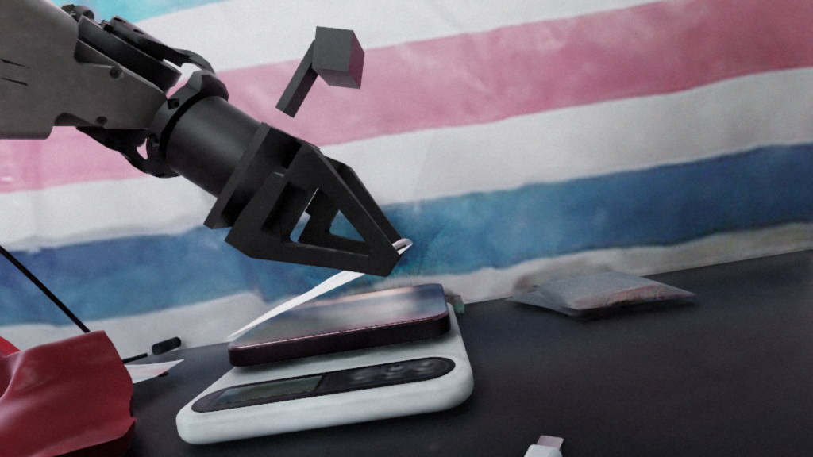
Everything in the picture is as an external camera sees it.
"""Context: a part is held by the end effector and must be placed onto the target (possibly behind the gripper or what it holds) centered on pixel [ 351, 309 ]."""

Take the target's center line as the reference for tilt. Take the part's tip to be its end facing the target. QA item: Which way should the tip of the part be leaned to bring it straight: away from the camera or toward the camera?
The tip should be leaned 3° away from the camera.
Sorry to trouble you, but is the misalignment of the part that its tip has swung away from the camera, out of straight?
No
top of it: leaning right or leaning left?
left
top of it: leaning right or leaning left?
left
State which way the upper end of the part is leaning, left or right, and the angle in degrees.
Left, 16 degrees
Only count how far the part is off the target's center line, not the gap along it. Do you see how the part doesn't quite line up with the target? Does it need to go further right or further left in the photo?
It needs to go further right.
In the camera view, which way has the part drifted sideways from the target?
To the left
